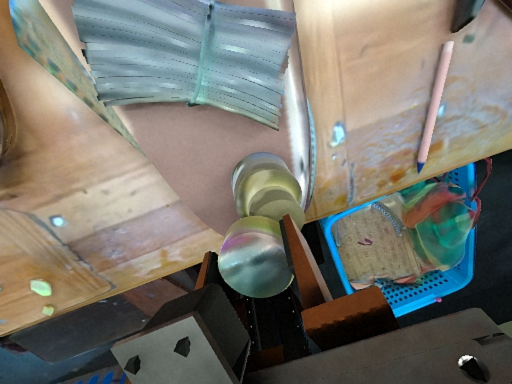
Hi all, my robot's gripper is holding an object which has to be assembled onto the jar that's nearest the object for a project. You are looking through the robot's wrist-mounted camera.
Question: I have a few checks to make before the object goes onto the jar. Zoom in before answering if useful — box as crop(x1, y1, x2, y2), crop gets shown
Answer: crop(190, 150, 340, 300)
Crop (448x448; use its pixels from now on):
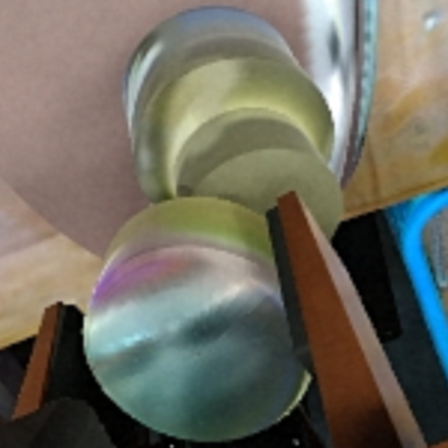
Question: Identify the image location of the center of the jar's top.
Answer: x=264, y=217
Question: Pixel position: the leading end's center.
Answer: x=204, y=290
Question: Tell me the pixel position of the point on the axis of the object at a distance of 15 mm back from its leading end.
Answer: x=199, y=331
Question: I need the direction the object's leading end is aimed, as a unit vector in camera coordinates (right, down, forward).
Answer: [0.08, -0.33, 0.94]
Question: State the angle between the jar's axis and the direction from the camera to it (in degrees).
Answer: 38
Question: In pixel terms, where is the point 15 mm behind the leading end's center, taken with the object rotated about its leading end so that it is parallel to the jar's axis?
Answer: x=215, y=339
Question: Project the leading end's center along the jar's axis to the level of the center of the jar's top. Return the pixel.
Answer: x=199, y=268
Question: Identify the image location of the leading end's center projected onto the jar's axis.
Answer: x=272, y=238
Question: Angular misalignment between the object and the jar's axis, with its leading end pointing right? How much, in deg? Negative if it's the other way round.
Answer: 10
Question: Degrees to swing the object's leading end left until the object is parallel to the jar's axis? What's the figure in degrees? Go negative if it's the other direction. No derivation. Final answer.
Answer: 10
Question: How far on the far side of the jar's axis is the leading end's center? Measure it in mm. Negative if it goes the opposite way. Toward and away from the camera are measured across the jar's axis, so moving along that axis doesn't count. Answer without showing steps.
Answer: 9
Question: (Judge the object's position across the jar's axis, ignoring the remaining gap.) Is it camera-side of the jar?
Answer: No.
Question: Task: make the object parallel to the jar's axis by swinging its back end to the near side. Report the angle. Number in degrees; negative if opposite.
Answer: -12
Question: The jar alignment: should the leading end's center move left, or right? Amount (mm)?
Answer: 18 mm right
